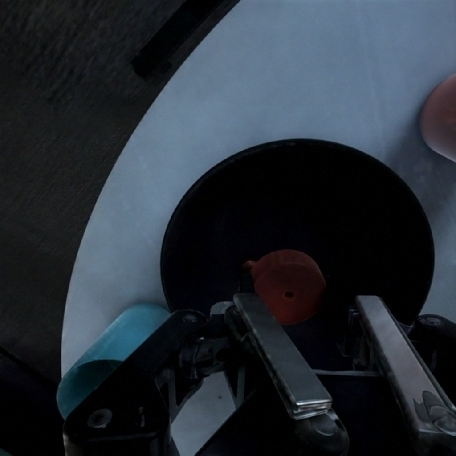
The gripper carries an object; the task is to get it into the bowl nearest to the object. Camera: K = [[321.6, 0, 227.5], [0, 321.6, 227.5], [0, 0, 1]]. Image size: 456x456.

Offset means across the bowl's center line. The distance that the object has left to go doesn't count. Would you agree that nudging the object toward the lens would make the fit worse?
Yes
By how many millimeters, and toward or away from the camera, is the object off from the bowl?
16.1 mm toward the camera.
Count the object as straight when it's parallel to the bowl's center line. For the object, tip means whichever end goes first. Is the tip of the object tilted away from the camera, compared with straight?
No
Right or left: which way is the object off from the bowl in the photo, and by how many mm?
Left, 4.8 mm
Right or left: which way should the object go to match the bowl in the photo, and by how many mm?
Right, 4.8 mm
